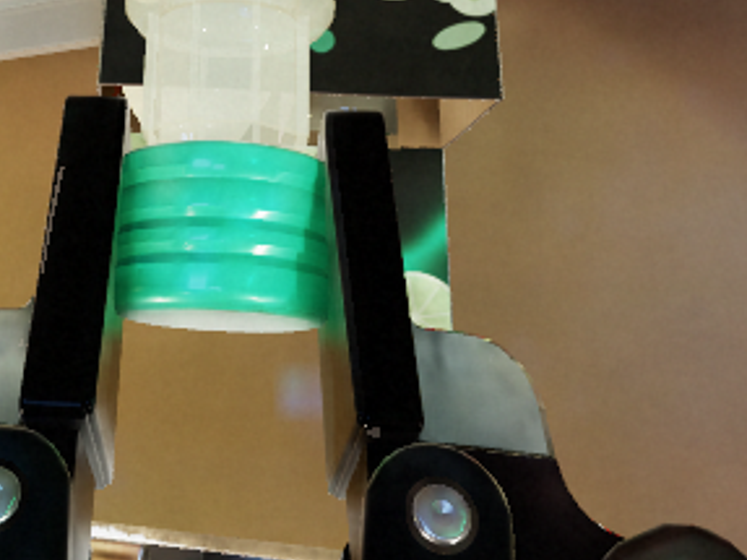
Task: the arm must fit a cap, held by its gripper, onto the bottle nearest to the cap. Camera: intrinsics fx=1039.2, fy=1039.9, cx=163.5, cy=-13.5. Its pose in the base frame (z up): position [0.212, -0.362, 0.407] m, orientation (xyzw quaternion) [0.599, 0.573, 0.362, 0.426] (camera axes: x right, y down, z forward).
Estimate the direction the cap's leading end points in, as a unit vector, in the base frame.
[0.02, 0.00, -1.00]
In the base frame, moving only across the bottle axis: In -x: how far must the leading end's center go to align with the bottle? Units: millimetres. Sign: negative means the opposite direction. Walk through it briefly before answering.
Move right ≈ 0.0 mm, along [0.03, 1.00, 0.00]
Move away from the camera ≈ -3.1 mm, along [1.00, -0.03, 0.00]
x: 0.0 × 0.03 + -3.1 × 1.0 = -3.1 mm
Final answer: 3.1
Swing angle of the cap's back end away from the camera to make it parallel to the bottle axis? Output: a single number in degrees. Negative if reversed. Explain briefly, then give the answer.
If it were straight, the cap would be seen about 78° from end-on
It's seen about 76° from end-on
Its back end leans 78 - 76 = 2° towards the camera, so its leading end points away from the camera
Final answer: 2
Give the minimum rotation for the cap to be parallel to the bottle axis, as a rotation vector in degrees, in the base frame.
[0, 1, 0]
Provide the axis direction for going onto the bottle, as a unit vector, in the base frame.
[0.00, 0.00, -1.00]
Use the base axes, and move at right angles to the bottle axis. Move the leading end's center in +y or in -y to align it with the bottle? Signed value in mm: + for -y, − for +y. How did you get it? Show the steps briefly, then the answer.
Move right ≈ 0.0 mm, along [0.03, 1.00, 0.00]
Move away from the camera ≈ -3.1 mm, along [1.00, -0.03, 0.00]
y: 0.0 × 1.0 + -3.1 × -0.03 = 0.1 mm
Final answer: -0.1
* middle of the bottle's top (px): (225, 140)
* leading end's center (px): (223, 166)
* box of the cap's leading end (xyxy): [115, 137, 333, 190]
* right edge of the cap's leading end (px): (333, 171)
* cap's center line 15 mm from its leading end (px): (219, 297)
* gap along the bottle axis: 2.4 mm
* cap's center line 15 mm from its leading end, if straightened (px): (219, 297)
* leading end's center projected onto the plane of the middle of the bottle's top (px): (224, 146)
